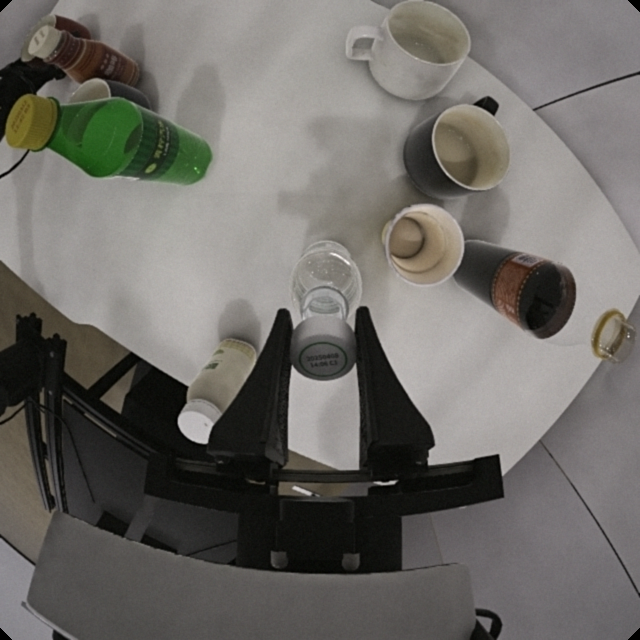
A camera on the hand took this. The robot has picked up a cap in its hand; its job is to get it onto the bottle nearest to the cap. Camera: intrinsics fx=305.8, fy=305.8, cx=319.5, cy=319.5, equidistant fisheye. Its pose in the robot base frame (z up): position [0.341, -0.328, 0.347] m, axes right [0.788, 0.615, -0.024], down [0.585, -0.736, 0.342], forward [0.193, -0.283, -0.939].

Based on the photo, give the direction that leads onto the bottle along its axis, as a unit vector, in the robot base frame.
[0.00, 0.00, -1.00]
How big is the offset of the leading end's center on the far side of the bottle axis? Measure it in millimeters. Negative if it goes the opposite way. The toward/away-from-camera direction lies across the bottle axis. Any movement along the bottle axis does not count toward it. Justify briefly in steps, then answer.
Leading end at (323, 339), bottle at (324, 316)
Gap along the axis ≈ 34.2 mm
Pushed straight on, it lands at (324, 316)
Its miss has a component of 0.3 px farther from the camera
Scale that way ≈ 1.59 px/mm
Offset = 0.3 / 1.59 = 0.2 mm
So: +0.2
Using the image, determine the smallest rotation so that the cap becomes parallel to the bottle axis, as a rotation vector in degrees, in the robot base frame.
[-14, -10, 0]
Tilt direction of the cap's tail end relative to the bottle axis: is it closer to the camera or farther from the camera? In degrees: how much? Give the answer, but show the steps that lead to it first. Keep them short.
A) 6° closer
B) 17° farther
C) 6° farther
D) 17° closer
If it were straight, the cap would be seen about 24° from end-on
It's seen about 41° from end-on
Its tail end leans 41 - 24 = 17° farther from the camera, so its leading end points closer to the camera
So: B
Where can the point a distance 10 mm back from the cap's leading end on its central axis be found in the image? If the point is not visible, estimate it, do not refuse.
(323, 353)
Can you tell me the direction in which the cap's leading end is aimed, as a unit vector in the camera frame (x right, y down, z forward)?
[0.03, -0.60, 0.80]
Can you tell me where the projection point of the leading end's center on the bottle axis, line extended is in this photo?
(323, 339)
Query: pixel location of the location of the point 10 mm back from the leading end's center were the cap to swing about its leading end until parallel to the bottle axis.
(323, 348)
